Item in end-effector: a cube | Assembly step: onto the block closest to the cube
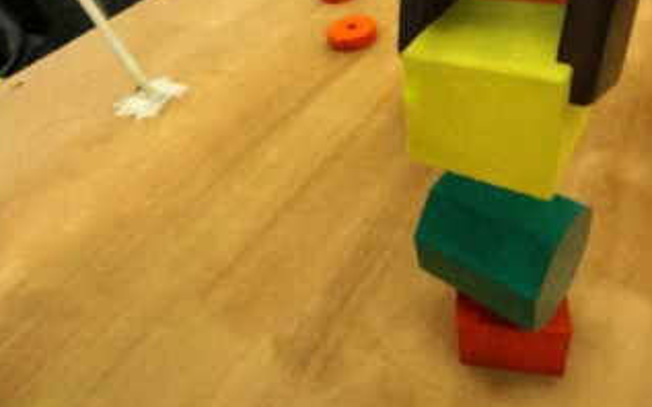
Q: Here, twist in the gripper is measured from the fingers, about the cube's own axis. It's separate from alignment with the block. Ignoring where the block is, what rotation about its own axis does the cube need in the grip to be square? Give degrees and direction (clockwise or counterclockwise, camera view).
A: 5.7° clockwise
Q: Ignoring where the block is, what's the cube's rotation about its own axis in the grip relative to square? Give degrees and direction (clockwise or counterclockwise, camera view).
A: 5.7° counterclockwise
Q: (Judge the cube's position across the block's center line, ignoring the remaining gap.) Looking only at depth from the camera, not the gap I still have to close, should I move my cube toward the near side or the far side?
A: Toward the far side.
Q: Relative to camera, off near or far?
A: Near
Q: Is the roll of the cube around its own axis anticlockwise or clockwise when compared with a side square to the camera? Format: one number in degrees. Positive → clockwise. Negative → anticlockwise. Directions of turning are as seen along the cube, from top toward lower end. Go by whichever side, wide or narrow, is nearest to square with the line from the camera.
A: 22.3
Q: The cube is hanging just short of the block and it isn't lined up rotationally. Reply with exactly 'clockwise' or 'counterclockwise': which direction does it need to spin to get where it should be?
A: clockwise
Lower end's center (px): [498, 139]
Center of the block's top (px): [501, 195]
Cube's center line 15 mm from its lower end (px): [497, 89]
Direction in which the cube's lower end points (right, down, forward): [0.21, 0.77, 0.60]
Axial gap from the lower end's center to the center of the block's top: 25 mm
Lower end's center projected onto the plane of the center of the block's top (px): [499, 207]
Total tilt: 0.5 degrees
